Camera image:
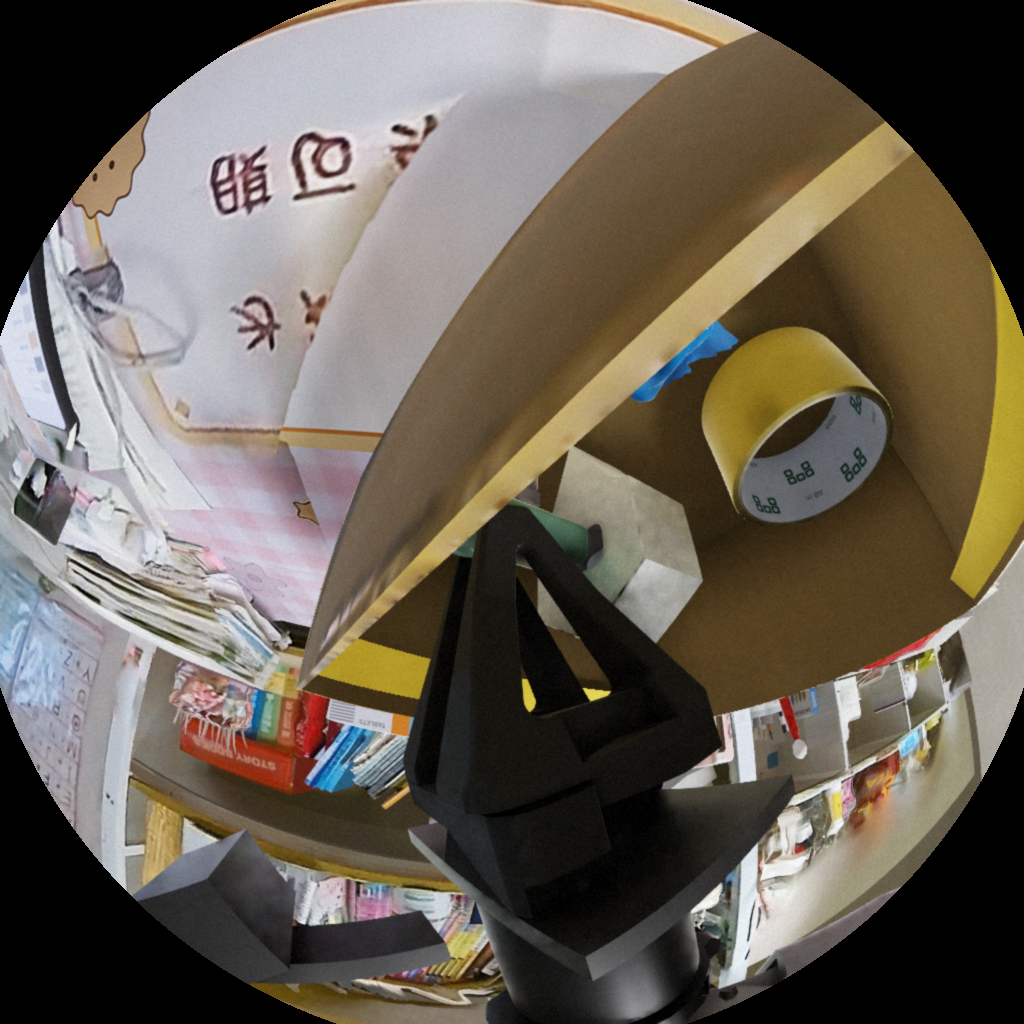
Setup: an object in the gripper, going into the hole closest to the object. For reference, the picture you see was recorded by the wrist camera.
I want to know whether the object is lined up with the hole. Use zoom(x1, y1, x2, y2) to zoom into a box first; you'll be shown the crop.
zoom(520, 510, 630, 620)
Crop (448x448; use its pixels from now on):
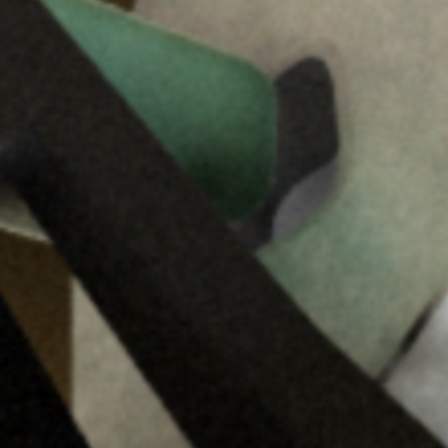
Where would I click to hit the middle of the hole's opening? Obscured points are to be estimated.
(244, 178)
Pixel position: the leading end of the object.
(215, 177)
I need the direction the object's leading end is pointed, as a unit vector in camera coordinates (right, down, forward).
[0.87, 0.32, 0.37]
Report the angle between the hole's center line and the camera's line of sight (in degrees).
56°
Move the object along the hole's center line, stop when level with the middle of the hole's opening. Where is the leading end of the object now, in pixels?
(232, 183)
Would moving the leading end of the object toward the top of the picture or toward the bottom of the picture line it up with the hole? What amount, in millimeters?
up, 1 mm
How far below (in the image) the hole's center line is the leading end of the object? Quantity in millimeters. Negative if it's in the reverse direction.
+1
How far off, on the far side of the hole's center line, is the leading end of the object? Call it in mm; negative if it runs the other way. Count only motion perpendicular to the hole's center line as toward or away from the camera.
+2
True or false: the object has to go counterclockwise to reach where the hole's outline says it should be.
True.
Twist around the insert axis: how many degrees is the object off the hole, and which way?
13°, clockwise
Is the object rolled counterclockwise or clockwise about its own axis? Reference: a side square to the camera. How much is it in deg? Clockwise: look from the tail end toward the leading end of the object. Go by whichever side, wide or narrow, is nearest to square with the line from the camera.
counterclockwise, 25°
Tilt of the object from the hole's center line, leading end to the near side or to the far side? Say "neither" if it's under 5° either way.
neither
